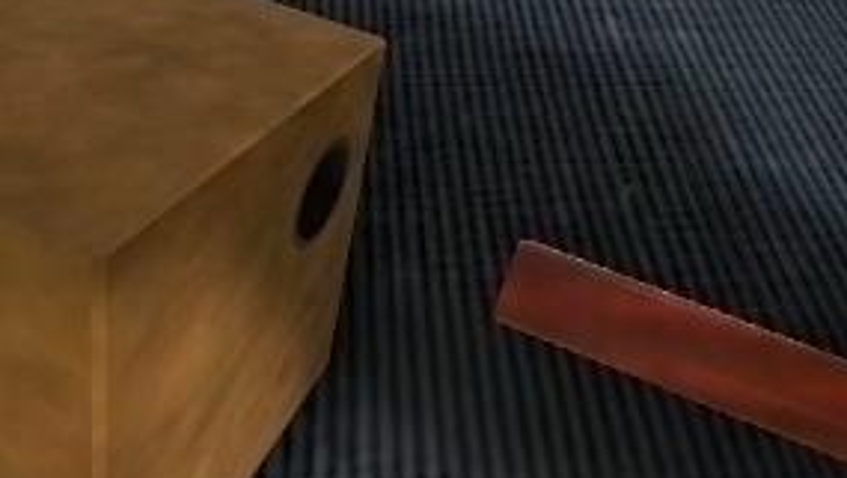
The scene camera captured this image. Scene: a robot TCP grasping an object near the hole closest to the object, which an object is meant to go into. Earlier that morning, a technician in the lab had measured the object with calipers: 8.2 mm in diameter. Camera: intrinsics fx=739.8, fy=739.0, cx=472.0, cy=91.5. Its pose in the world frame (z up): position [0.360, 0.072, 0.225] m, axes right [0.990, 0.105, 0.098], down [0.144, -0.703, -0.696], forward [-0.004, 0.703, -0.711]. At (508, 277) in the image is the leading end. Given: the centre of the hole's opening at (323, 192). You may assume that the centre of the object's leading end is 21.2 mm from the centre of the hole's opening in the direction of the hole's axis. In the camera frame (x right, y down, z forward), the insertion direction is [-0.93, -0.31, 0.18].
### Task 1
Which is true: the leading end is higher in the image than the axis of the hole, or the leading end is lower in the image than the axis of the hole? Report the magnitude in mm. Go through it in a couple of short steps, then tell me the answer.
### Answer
Leading end at (508, 277), hole at (323, 192)
Gap along the axis ≈ 21.2 mm
Pushed straight in, it lands at (312, 204)
Its miss has a component of 14.2 px down in the image
Scale that way ≈ 9.82 px/mm
Offset = 14.2 / 9.82 = 1.4 mm
=> 1.4 mm lower

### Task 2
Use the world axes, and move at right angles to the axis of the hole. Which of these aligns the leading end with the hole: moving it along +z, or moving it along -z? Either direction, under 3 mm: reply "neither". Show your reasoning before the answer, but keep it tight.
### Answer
Move down in the image ≈ -1.4 mm, along [-0.21, -0.82, -0.53]
Move farther from the camera ≈ 1.8 mm, along [0.13, 0.51, -0.85]
z: -1.4 × -0.53 + 1.8 × -0.85 = -0.8 mm
=> neither

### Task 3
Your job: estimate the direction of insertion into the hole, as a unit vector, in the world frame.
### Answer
[-0.97, 0.24, 0.00]

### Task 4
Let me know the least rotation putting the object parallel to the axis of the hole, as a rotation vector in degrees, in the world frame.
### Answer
[0, 0, 1]

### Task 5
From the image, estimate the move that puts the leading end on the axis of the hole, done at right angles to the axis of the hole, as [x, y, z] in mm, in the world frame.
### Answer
[0.5, 2.1, -0.8]

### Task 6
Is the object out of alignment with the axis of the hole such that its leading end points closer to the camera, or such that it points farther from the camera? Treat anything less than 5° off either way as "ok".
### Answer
ok

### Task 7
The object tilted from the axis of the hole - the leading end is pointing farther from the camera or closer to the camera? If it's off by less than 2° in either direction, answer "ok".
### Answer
ok

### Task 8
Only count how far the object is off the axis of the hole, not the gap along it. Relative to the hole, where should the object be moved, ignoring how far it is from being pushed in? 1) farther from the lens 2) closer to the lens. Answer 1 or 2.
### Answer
1

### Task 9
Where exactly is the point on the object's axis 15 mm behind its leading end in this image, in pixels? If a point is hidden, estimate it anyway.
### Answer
(657, 336)

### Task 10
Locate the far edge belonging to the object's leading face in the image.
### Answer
(510, 278)

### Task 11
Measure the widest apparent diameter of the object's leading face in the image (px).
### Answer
86

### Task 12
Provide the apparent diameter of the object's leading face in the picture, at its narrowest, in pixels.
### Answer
5

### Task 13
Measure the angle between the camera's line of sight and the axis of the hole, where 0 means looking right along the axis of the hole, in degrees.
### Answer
72

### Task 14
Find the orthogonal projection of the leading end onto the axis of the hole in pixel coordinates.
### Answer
(513, 263)

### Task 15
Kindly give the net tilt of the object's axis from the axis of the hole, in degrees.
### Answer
1
